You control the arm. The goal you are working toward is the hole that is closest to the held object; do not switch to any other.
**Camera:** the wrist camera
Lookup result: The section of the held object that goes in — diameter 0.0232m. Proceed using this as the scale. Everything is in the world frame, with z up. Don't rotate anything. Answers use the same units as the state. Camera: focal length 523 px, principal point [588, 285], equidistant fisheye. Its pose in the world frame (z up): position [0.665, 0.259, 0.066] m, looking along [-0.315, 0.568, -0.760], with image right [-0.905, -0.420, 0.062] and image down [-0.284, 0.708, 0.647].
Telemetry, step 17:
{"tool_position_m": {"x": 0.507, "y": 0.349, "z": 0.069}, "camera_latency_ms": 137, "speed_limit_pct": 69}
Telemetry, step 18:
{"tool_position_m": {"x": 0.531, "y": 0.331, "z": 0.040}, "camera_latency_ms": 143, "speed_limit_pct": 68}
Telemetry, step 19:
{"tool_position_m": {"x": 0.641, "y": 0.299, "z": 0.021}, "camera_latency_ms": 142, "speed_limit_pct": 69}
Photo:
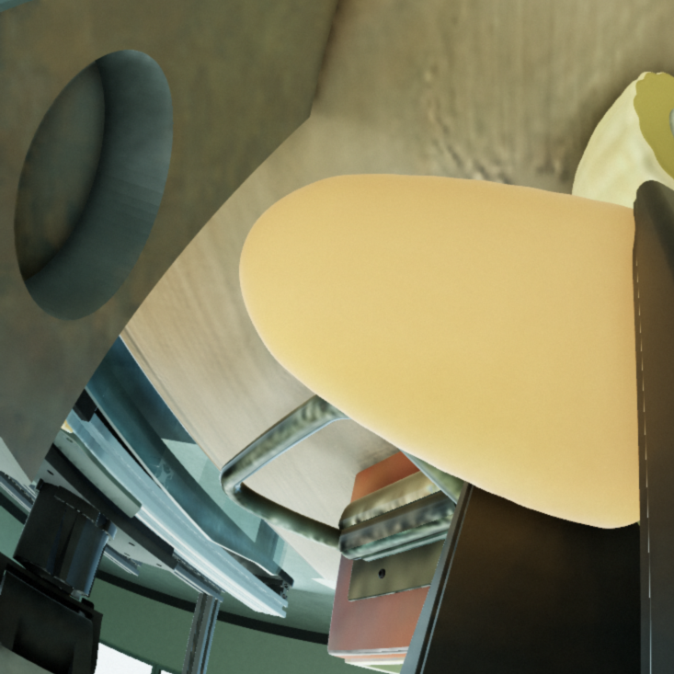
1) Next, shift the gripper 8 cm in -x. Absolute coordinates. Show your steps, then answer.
Now at {"x": 0.641, "y": 0.299, "z": 0.021}
Move by {"x": -0.080, "y": 0.000, "z": 0.000}
x: 0.641 - 0.080 = 0.561
y: 0.299 + 0.000 = 0.299
z: 0.021 + 0.000 = 0.021
Final answer: {"x": 0.561, "y": 0.299, "z": 0.021}
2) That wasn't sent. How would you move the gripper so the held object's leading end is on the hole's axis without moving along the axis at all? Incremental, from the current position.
{"x": 0.000, "y": -0.001, "z": 0.000}
